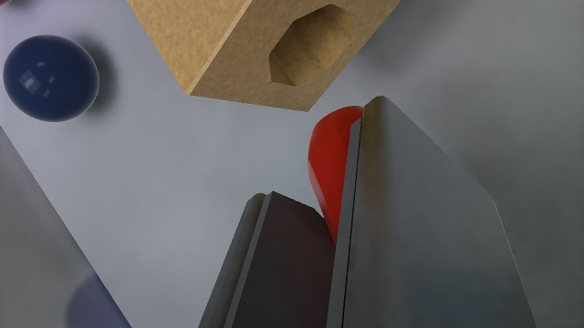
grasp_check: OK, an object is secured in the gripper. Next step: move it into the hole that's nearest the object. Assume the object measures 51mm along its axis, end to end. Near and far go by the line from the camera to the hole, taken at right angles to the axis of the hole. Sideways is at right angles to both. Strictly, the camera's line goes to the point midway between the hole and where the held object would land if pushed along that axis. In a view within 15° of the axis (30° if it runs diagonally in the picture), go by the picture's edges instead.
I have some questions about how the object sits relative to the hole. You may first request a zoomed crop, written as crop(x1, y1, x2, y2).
crop(170, 10, 390, 230)
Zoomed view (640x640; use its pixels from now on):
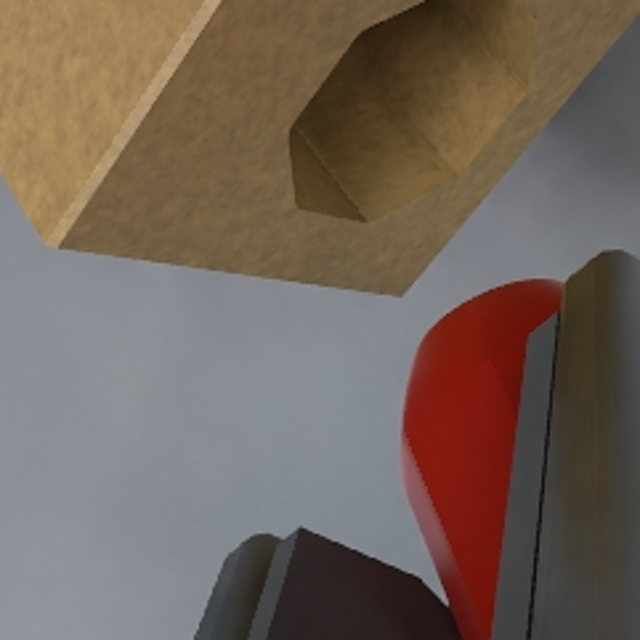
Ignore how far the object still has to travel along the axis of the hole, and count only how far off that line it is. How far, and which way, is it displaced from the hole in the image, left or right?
4.7 mm left
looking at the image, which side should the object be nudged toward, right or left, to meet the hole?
right
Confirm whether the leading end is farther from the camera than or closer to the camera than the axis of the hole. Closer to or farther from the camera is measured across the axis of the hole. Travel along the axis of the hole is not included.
Farther
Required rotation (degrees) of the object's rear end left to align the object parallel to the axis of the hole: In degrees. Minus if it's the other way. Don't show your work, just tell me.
-11.8
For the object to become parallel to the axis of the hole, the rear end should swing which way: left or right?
Right
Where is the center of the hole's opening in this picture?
[414, 111]
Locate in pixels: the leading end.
[496, 331]
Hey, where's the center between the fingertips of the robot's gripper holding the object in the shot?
[566, 563]
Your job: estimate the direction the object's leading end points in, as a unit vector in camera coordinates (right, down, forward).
[-0.32, -0.84, 0.44]
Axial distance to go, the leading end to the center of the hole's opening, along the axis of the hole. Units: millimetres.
14.8 mm
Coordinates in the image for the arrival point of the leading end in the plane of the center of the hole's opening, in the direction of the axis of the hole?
[372, 173]
